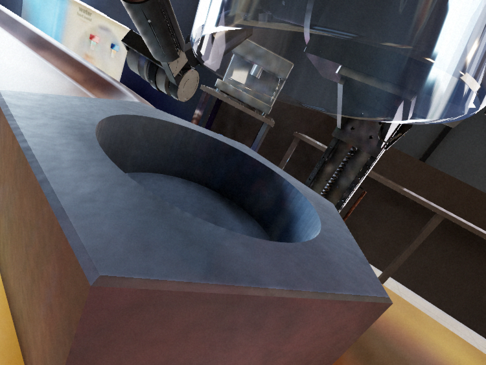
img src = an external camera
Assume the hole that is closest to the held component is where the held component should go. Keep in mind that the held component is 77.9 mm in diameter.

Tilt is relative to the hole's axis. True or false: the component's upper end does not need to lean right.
false
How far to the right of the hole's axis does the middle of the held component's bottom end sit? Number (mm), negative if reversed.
16
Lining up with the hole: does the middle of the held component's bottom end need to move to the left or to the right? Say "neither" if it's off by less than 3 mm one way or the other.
left
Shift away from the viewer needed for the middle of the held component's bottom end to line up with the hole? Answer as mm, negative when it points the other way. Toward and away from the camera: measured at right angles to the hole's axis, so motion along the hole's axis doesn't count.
2
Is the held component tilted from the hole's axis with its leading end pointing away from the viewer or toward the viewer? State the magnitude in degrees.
toward, 6 deg
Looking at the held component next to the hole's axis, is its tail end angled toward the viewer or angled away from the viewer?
away
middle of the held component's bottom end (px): (314, 91)
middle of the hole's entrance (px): (221, 165)
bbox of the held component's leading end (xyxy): [190, 26, 484, 125]
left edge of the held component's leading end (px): (195, 59)
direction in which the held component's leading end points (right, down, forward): [-0.26, 0.94, 0.23]
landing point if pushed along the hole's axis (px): (260, 187)
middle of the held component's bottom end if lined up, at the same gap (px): (268, 67)
